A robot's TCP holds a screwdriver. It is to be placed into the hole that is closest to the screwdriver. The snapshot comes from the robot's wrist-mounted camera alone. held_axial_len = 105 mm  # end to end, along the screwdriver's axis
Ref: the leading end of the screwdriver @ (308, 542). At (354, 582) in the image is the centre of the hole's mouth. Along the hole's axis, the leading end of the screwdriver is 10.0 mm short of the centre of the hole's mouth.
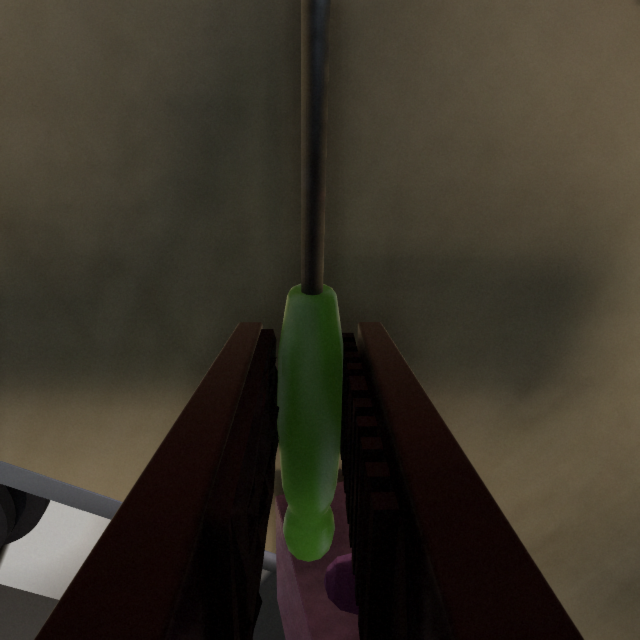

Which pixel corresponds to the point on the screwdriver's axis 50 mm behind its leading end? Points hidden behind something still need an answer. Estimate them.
(312, 327)
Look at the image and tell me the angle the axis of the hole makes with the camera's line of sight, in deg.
31°
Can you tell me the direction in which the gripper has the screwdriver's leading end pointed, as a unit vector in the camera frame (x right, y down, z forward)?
[-0.02, 0.88, 0.48]
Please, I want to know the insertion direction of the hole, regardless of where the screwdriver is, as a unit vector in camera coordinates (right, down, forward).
[-0.04, 0.87, 0.49]
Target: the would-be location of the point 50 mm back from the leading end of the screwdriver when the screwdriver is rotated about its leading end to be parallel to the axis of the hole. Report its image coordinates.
(316, 328)
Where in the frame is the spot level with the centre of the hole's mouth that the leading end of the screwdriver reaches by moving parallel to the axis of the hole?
(307, 572)
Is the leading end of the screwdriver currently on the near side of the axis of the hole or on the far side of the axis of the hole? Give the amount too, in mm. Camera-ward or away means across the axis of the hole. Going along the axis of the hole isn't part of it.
far side, 0.9 mm
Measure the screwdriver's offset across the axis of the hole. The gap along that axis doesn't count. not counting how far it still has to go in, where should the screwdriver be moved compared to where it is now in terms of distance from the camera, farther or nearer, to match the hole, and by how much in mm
nearer, 0.9 mm
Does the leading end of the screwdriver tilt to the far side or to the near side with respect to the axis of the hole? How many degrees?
0°
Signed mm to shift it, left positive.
-10.0 mm
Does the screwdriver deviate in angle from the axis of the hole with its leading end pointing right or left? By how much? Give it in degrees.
right, 1°
